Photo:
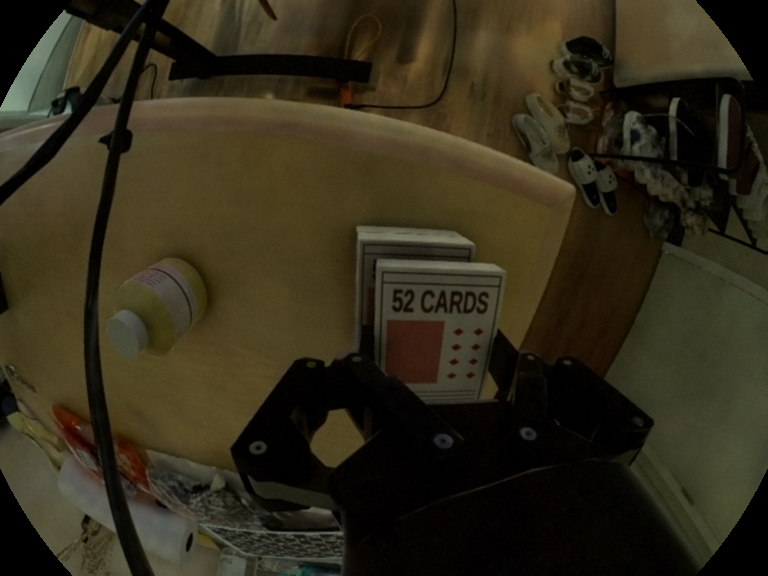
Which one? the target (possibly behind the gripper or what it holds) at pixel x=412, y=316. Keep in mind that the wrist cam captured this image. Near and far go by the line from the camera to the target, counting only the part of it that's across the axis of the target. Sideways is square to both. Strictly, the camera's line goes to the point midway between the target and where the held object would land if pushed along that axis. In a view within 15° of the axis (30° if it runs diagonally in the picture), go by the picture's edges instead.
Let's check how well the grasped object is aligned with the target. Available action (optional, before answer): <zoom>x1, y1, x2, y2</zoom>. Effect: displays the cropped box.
<zoom>330, 180, 580, 430</zoom>
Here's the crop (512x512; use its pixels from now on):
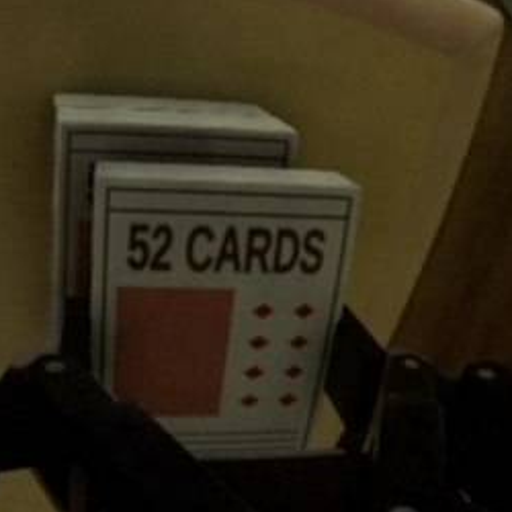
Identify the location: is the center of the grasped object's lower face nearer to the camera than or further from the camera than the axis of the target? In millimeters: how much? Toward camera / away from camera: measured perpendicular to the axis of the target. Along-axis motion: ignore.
13 mm further
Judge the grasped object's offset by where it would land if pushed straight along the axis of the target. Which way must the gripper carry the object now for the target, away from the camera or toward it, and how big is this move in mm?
Toward the camera, 13 mm.
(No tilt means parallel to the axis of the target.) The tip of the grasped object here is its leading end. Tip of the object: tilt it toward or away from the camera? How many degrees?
Toward, 7°
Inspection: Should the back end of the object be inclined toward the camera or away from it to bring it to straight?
The back end should be inclined 7° away from the camera.
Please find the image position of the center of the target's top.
[168, 279]
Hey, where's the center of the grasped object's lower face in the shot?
[206, 322]
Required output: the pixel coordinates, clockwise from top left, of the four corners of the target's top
[56, 119], [300, 130], [250, 398], [51, 403]
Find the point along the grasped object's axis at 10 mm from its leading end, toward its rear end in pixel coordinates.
[212, 338]
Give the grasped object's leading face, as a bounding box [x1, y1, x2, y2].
[88, 160, 336, 446]
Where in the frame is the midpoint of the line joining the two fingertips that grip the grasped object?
[204, 323]
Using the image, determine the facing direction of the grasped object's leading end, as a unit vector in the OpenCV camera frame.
[-0.01, -0.29, 0.96]
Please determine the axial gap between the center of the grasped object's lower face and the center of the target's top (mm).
9
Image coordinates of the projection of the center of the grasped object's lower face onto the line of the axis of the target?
[173, 294]
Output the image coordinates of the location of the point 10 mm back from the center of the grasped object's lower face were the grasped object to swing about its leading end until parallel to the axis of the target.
[214, 341]
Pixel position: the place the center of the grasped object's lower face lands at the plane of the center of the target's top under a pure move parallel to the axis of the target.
[200, 306]
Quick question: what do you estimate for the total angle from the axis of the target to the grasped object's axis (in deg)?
7
